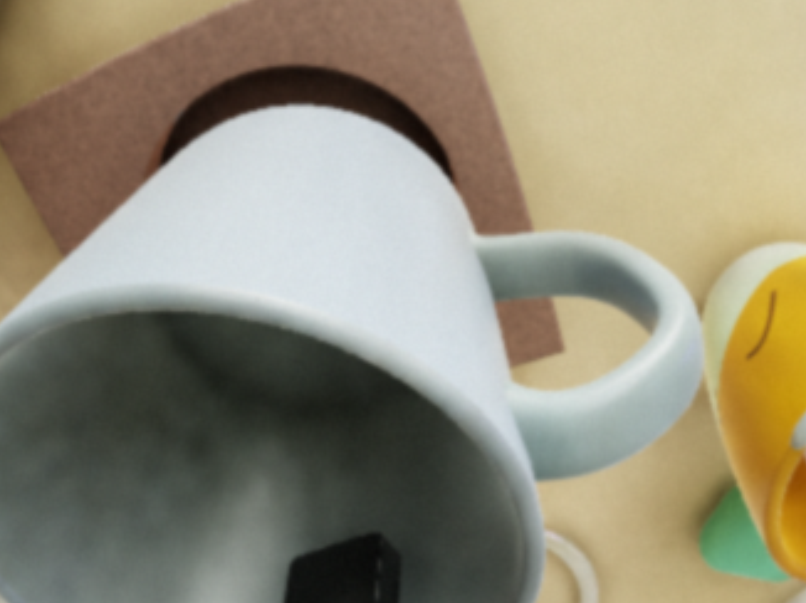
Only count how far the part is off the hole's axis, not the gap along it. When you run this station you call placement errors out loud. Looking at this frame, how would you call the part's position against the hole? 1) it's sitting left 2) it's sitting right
2

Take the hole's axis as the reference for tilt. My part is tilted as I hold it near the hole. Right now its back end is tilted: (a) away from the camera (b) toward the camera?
a

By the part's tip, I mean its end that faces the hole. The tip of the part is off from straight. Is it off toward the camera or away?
toward

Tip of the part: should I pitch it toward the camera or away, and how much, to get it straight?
Away, 4.8°

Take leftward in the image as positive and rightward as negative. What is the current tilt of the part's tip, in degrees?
-3.8°

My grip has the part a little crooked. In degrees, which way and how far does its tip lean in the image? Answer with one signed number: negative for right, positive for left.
-3.8°

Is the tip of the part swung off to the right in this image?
Yes.
